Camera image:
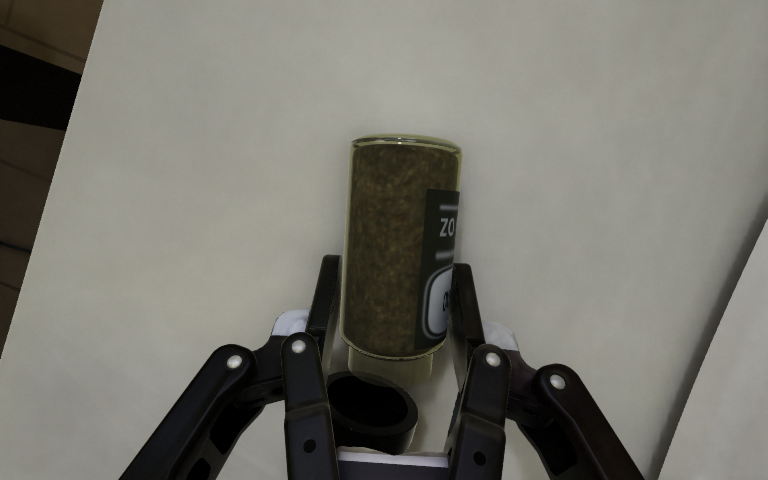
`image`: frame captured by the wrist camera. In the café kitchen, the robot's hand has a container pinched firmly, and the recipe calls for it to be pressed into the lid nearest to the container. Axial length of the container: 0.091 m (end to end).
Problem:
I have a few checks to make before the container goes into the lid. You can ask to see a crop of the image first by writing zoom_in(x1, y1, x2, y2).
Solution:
zoom_in(170, 0, 620, 450)
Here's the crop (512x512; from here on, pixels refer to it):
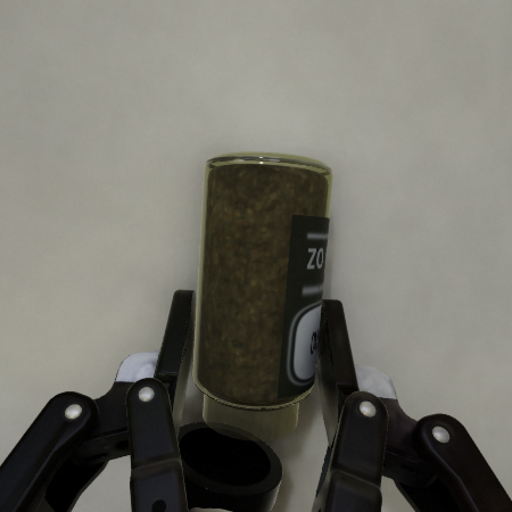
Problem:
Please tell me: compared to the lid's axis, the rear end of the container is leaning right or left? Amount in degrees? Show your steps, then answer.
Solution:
Leading end at (250, 415)
50 mm back along its center line: (260, 281)
If it were straight, that would be at (285, 285)
The difference has a component of 26.0 px left
At about 2.85 px/mm, that's 26.0 / 2.85 = 9.1 mm
Its rear end leans asin(9.1 / 50) = 10° that way, so its leading end points right
Answer: left, 10°
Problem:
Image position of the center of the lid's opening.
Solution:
(225, 453)
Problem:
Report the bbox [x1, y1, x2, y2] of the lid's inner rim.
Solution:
[178, 427, 270, 485]
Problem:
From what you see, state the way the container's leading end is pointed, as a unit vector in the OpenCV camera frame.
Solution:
[-0.07, 0.99, 0.13]
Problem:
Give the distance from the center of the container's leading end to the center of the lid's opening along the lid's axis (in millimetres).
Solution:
16.9 mm
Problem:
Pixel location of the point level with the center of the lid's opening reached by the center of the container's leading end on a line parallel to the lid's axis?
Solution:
(238, 457)
